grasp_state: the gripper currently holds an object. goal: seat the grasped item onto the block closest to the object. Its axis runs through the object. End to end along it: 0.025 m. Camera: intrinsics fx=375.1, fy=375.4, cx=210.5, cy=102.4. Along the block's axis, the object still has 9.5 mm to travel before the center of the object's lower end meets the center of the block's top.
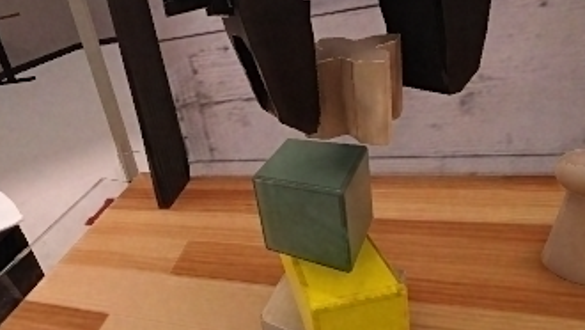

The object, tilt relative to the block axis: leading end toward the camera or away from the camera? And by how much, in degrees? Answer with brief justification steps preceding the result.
Leading end at (354, 123)
20 mm back along its center line: (349, 63)
If it were straight, that would be at (348, 63)
The difference has a component of 0.8 px toward the camera
At about 0.97 px/mm, that's 0.8 / 0.97 = 0.8 mm
Its tail end leans asin(0.8 / 20) = 2° that way, so its leading end points away from the camera
Answer: 2° away
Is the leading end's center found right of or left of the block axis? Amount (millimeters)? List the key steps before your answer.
Leading end at (354, 123), block at (309, 159)
Gap along the axis ≈ 9.5 mm
Pushed straight on, it lands at (356, 149)
Its miss has a component of 47.9 px right
Scale that way ≈ 3.21 px/mm
Offset = 47.9 / 3.21 = 14.9 mm
Answer: 14.9 mm right
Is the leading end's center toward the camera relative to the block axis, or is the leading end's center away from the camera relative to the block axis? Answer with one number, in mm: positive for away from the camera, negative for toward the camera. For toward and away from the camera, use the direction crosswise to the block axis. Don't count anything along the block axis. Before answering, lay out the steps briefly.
Leading end at (354, 123), block at (309, 159)
Gap along the axis ≈ 9.5 mm
Pushed straight on, it lands at (356, 149)
Its miss has a component of 7.0 px away from the camera
Scale that way ≈ 1.52 px/mm
Offset = 7.0 / 1.52 = 4.6 mm
Answer: 4.6
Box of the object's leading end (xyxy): [303, 105, 403, 147]
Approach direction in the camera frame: [0.21, 0.92, 0.32]
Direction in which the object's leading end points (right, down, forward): [0.22, 0.91, 0.36]
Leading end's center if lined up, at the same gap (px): (306, 133)
